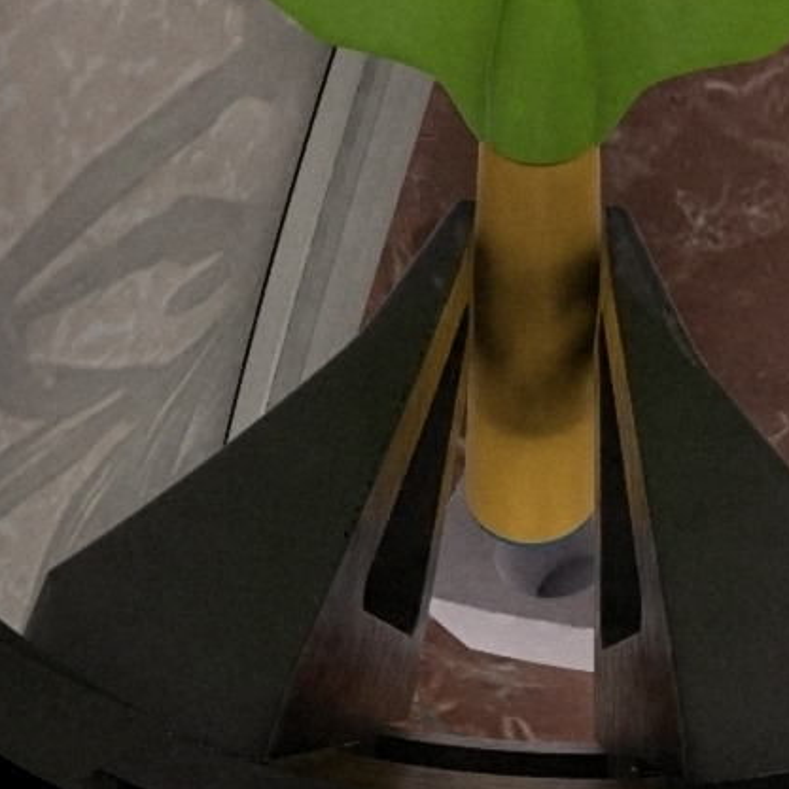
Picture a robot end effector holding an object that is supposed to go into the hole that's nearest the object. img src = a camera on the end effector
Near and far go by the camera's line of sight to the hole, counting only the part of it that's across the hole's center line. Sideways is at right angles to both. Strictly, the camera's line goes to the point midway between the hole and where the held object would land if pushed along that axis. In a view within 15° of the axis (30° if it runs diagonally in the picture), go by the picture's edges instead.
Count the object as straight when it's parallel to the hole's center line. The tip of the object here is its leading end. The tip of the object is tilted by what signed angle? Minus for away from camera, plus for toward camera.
-10°
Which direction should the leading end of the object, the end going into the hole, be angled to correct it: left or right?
right
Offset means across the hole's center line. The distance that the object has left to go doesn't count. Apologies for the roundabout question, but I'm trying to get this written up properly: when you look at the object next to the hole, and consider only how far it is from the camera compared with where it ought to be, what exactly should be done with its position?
Move it closer to the camera
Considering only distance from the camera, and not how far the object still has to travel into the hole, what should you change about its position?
Move it closer to the camera
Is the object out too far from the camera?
Yes
